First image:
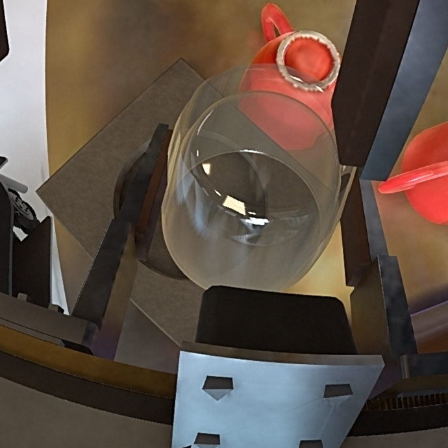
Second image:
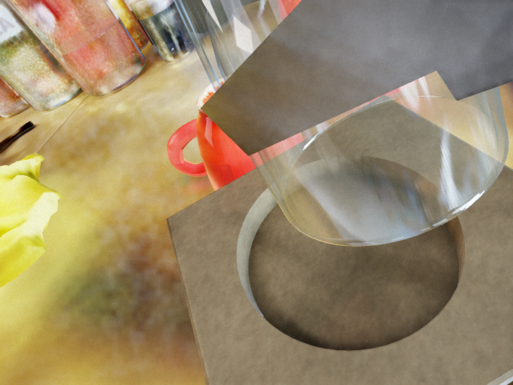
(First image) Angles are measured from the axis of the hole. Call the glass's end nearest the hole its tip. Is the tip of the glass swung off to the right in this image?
No.
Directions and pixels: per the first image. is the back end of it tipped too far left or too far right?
right
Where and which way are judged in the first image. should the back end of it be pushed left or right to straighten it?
left
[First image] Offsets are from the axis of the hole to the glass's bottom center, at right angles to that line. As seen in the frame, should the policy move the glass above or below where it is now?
Above
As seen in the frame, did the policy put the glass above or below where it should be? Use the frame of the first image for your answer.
Below
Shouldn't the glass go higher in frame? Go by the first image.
Yes
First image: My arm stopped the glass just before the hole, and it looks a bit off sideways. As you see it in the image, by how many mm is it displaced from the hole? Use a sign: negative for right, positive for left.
-26 mm
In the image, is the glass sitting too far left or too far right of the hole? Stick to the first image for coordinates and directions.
Right
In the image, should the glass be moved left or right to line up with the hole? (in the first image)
Left
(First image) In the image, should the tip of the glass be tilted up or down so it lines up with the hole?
up
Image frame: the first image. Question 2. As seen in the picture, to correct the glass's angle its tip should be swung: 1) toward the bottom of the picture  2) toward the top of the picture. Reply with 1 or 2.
2
